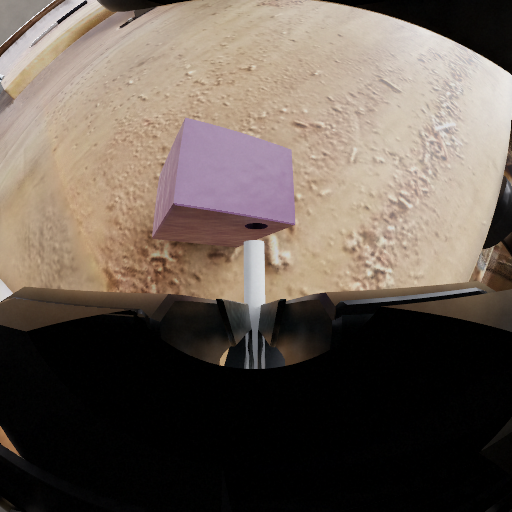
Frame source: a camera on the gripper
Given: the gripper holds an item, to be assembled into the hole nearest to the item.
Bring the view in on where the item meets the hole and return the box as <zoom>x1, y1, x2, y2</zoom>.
<zoom>190, 200, 330, 340</zoom>
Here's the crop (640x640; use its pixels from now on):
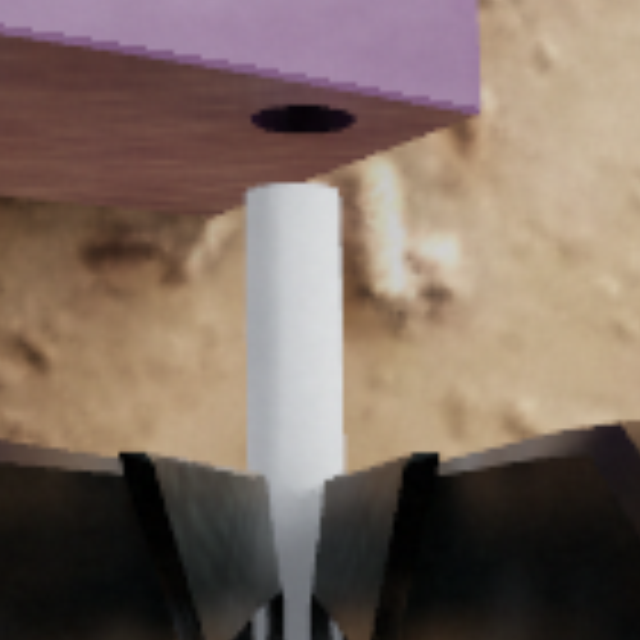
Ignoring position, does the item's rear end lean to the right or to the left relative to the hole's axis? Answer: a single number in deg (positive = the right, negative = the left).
0.9
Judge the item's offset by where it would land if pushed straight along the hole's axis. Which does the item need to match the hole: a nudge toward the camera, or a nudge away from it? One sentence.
It needs a nudge away from the camera.
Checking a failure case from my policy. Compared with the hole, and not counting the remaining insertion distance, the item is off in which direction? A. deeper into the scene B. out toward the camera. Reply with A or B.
B
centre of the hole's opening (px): (302, 120)
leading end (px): (292, 194)
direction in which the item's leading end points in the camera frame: [-0.01, -0.98, 0.17]
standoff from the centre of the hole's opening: 7 mm
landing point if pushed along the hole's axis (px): (292, 110)
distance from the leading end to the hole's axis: 3 mm
